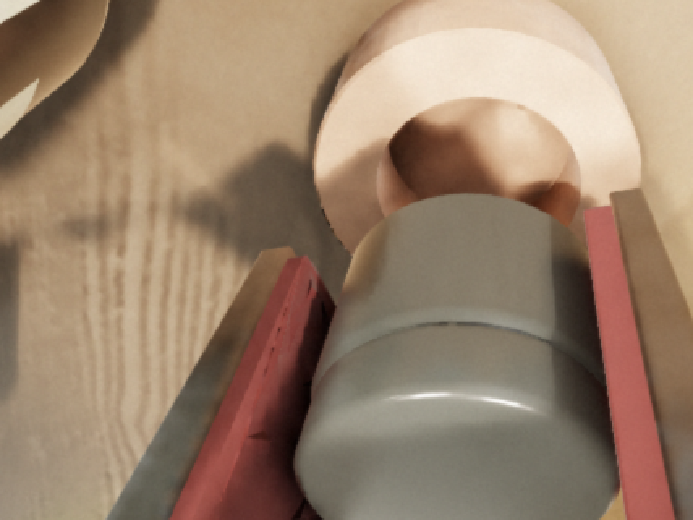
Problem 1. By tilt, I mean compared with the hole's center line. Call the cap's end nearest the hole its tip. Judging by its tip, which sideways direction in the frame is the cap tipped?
Right

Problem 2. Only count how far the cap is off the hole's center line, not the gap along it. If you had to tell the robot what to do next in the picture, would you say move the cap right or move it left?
I'd say move it right.

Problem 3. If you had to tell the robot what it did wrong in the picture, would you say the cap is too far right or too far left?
I'd say it's too far left.

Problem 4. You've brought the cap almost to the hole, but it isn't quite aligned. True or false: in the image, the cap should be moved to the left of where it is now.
False

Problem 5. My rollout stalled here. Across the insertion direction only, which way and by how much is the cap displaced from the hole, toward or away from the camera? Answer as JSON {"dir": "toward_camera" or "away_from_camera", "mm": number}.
{"dir": "toward_camera", "mm": 3.9}
